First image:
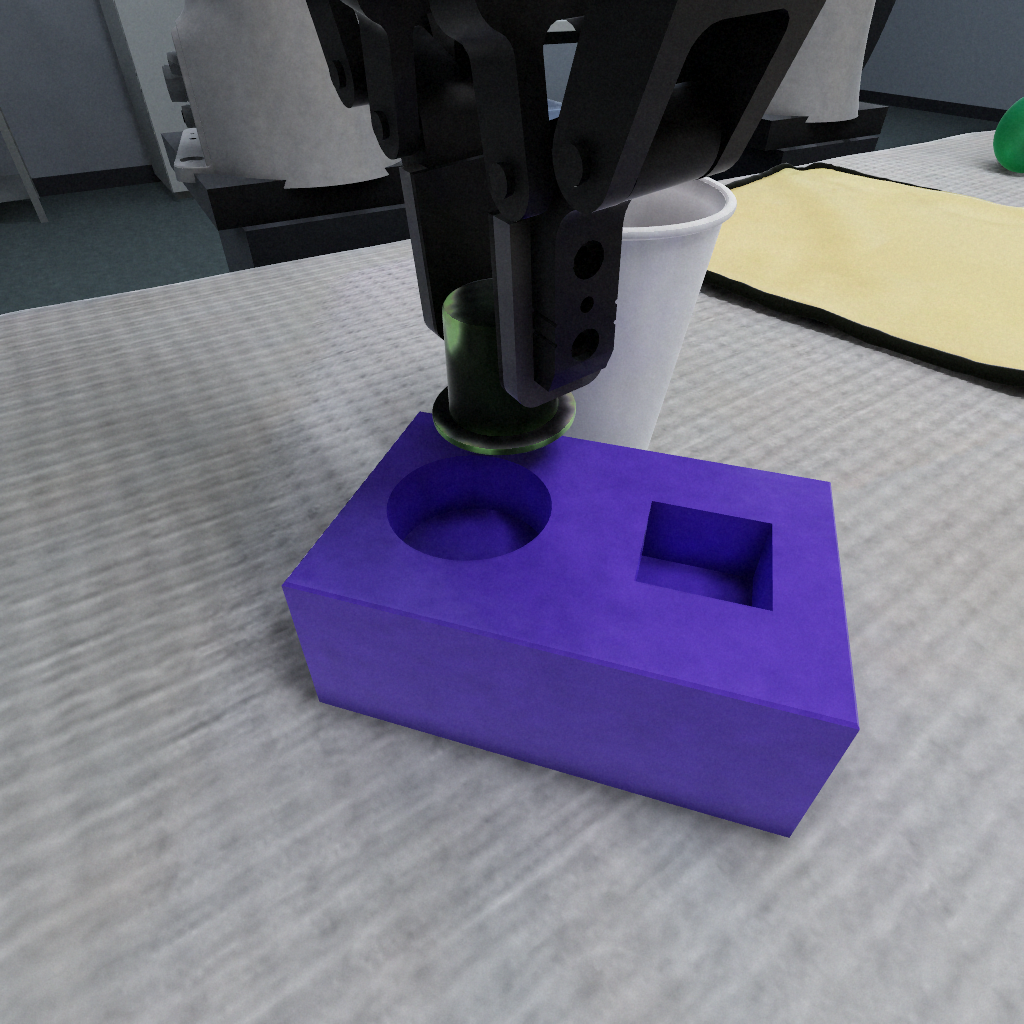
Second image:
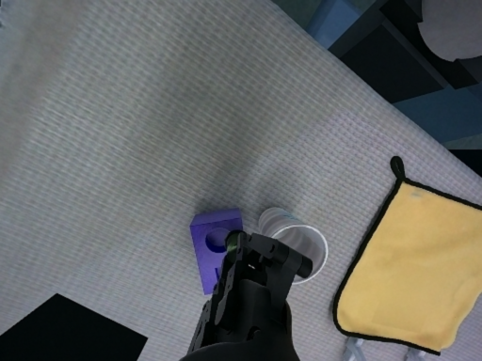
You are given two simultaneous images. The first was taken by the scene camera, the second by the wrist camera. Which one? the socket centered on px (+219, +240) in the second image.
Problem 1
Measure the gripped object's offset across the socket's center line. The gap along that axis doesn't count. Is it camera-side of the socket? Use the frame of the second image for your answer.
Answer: Yes.
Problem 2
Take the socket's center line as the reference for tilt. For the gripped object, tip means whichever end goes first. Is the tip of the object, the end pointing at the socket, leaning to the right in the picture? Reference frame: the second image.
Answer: Yes
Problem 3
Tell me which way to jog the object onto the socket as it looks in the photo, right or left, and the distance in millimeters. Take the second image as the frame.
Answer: Left, 23 millimeters
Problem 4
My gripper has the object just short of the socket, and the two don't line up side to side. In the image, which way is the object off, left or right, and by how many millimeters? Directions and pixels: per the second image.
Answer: Right, 23 mm
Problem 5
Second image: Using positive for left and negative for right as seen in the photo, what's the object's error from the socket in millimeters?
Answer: -23 mm
